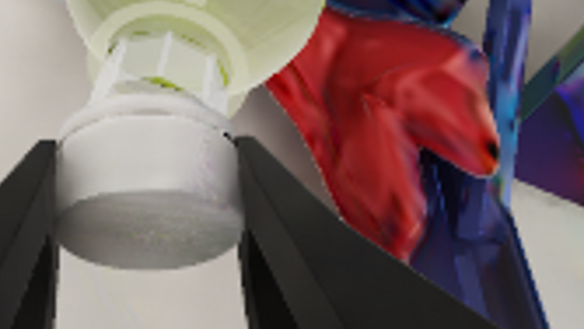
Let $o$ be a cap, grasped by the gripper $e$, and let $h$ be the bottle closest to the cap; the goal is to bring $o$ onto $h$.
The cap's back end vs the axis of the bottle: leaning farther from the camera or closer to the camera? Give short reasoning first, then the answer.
If it were straight, the cap would be seen about 46° from end-on
It's seen about 59° from end-on
Its back end leans 59 - 46 = 13° farther from the camera, so its leading end points closer to the camera
=> Farther

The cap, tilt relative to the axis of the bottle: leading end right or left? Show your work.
Leading end at (146, 145)
10 mm back along its center line: (147, 200)
If it were straight, that would be at (136, 190)
The difference has a component of 13.2 px right
At about 6.26 px/mm, that's 13.2 / 6.26 = 2.1 mm
Its back end leans asin(2.1 / 10) = 12° that way, so its leading end points left
=> Left

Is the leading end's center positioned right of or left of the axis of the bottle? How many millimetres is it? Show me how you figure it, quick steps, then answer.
Leading end at (146, 145), bottle at (154, 123)
Gap along the axis ≈ 5.4 mm
Pushed straight on, it lands at (152, 123)
Its miss has a component of 2.5 px left
Scale that way ≈ 5.63 px/mm
Offset = 2.5 / 5.63 = 0.4 mm
=> 0.4 mm left
